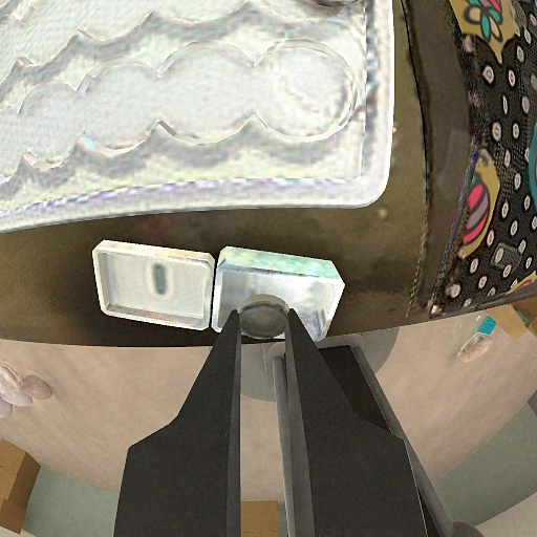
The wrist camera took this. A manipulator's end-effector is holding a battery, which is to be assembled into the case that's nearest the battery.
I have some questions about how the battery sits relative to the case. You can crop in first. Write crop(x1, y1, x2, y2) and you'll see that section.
crop(110, 200, 360, 450)
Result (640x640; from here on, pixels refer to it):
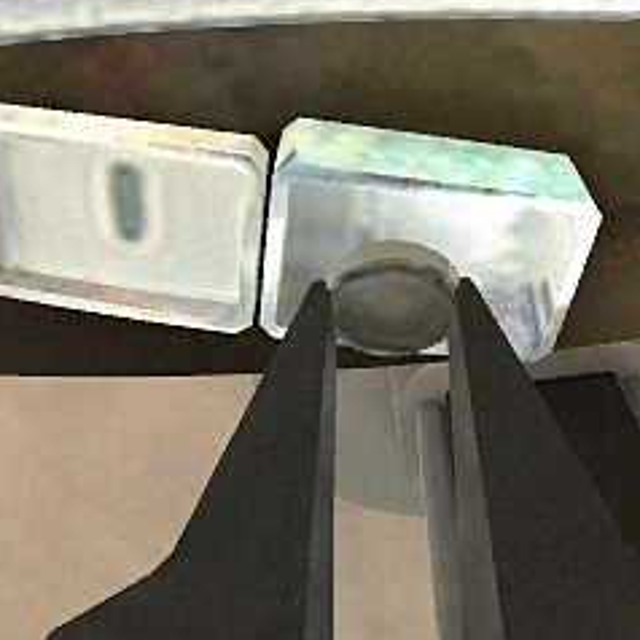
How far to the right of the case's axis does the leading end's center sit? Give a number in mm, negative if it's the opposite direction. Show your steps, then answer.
Leading end at (392, 285), case at (426, 274)
Gap along the axis ≈ 1.2 mm
Pushed straight in, it lands at (391, 277)
Its miss has a component of 34.4 px left
Scale that way ≈ 11.82 px/mm
Offset = 34.4 / 11.82 = 2.9 mm
=> -2.9
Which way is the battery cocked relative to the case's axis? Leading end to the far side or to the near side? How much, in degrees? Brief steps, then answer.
Leading end at (392, 285)
10 mm back along its center line: (394, 381)
If it were straight, that would be at (398, 369)
The difference has a component of 12.8 px to the far side
At about 9.7 px/mm, that's 12.8 / 9.7 = 1.3 mm
Its rear end leans asin(1.3 / 10) = 7° that way, so its leading end points to the near side
=> near side, 7 degrees
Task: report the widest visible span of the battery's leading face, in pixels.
137 px
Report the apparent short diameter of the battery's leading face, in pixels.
97 px
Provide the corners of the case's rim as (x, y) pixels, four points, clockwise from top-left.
(288, 175), (588, 214), (538, 352), (273, 326)
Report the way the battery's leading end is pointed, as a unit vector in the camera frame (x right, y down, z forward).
[-0.03, -0.59, 0.81]
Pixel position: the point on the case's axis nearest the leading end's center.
(427, 282)
